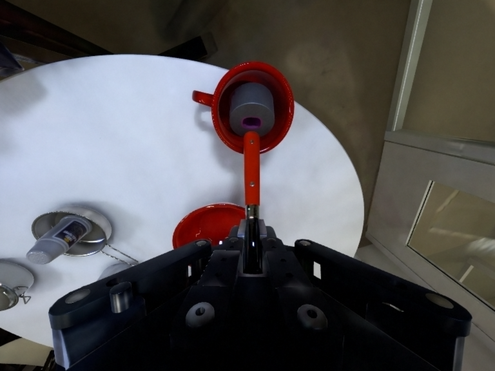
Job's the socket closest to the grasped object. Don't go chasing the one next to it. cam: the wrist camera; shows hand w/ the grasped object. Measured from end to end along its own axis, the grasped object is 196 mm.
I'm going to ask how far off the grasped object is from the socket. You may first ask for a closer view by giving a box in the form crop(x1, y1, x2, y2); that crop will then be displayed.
crop(190, 90, 290, 190)
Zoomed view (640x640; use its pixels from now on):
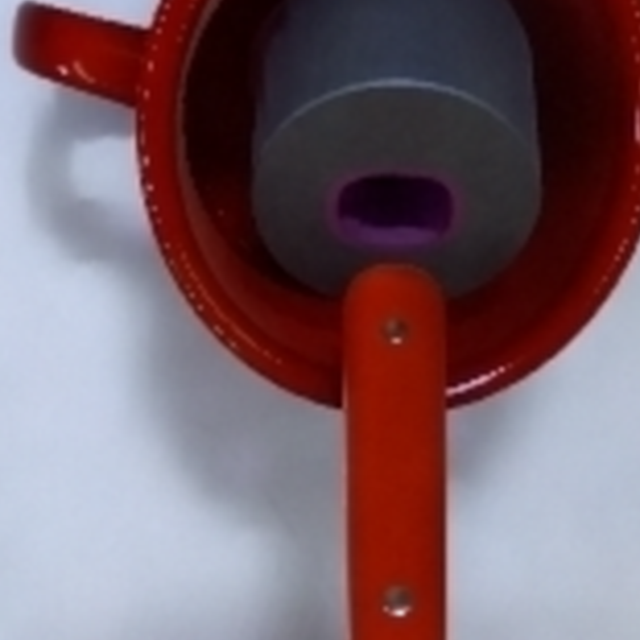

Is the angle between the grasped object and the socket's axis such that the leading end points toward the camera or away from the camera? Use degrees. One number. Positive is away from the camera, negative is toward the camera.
0

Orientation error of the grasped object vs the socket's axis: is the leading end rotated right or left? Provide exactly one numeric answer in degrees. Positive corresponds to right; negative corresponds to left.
-1

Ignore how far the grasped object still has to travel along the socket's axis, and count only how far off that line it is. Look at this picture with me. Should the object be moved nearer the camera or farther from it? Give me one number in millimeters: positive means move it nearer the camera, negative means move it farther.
+3.0 mm

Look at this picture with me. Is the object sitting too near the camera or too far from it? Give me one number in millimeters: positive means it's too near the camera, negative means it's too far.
-3.0 mm
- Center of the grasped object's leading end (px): (392, 273)
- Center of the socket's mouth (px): (394, 211)
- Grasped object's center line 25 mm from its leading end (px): (394, 387)
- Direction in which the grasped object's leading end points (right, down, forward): [0.00, -0.91, 0.42]
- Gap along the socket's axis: 11.9 mm
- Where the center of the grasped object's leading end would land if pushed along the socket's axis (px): (393, 223)
